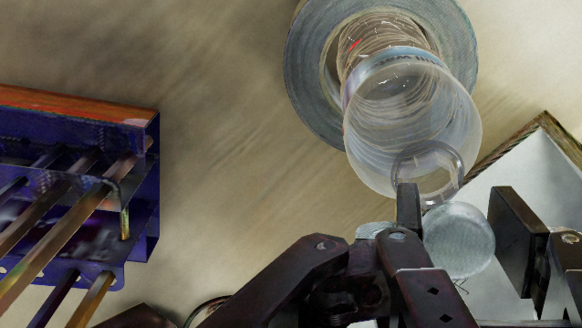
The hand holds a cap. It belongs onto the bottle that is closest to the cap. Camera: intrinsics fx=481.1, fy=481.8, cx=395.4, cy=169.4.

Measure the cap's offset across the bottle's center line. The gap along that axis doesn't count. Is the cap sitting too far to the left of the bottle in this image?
No
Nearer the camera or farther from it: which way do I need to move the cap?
Nearer the camera.
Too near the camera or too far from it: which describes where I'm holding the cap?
Too far from it.
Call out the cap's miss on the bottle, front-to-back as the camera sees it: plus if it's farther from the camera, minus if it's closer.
+10 mm
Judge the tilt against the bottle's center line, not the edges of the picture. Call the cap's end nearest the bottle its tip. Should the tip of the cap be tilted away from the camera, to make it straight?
No
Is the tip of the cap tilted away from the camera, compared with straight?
Yes
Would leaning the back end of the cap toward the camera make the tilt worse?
Yes
